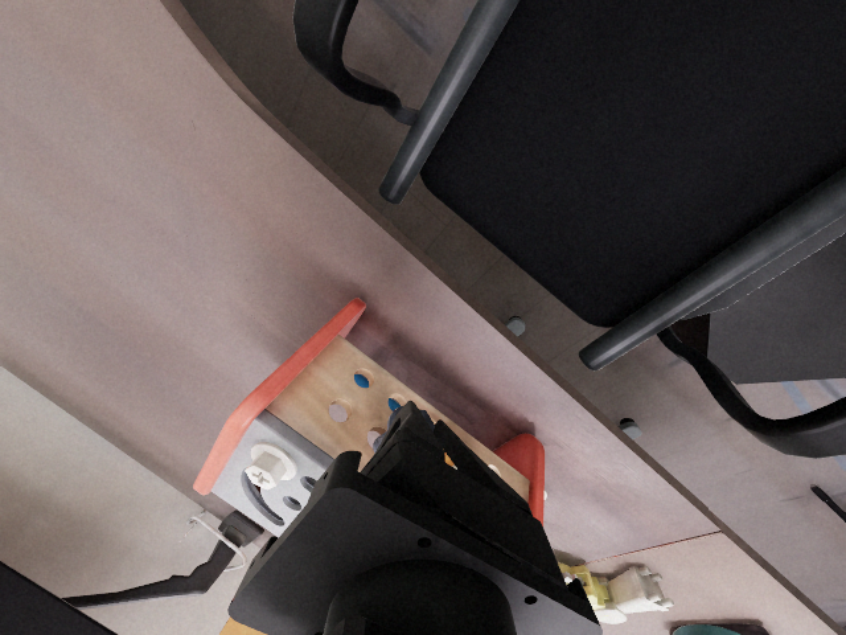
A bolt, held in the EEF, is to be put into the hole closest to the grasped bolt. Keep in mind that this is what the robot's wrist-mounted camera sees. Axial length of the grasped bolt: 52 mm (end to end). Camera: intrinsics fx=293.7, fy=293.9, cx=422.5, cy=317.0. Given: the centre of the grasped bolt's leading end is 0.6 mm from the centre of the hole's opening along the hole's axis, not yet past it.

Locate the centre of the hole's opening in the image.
(378, 438)

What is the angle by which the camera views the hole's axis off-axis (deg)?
30°

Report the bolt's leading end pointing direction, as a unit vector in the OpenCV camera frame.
[-0.54, 0.55, 0.63]

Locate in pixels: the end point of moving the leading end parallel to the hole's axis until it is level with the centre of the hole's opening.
(380, 448)

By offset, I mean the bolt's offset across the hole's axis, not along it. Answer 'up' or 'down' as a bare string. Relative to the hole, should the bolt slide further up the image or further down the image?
up

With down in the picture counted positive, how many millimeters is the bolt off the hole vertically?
6.3 mm
